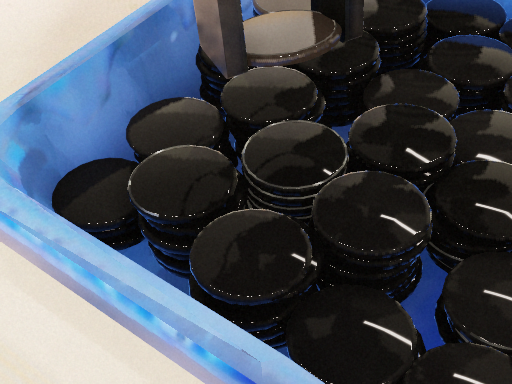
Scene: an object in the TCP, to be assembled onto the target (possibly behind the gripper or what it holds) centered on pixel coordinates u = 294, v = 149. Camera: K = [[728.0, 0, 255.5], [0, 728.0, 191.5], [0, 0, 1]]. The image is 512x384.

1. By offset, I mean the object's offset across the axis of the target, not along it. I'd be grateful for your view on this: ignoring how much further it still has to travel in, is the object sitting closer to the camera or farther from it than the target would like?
farther
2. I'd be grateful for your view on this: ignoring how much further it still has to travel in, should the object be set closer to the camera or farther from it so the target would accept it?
closer
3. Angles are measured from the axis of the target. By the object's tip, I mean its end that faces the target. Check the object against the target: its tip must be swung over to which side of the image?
Left
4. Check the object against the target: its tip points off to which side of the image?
Right
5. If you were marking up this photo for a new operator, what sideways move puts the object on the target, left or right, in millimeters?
Right, 2.4 mm
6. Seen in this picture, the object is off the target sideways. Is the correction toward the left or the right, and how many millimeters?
Toward the right, 2.4 mm
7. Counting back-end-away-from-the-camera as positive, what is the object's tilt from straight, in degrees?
9 degrees
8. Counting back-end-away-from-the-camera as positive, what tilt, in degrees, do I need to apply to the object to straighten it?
-9 degrees
